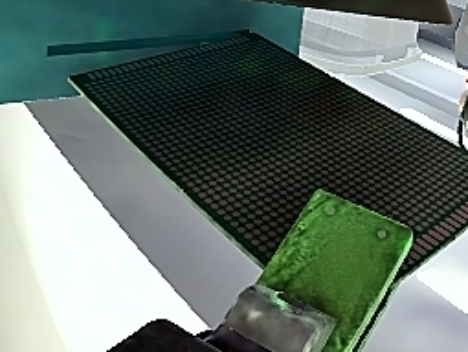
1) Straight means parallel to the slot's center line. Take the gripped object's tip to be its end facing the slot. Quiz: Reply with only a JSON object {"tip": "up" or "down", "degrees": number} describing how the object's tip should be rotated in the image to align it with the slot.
{"tip": "down", "degrees": 7}

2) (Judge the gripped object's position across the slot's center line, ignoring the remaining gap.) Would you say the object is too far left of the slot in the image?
No

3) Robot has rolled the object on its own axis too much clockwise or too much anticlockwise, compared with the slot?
anticlockwise

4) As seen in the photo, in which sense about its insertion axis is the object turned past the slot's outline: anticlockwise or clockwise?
anticlockwise

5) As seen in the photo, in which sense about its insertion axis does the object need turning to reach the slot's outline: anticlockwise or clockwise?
clockwise

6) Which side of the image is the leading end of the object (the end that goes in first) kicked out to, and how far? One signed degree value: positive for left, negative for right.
8°

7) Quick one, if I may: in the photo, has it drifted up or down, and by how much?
Down, 2.0 mm

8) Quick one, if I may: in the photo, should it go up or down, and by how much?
Up, 2.0 mm
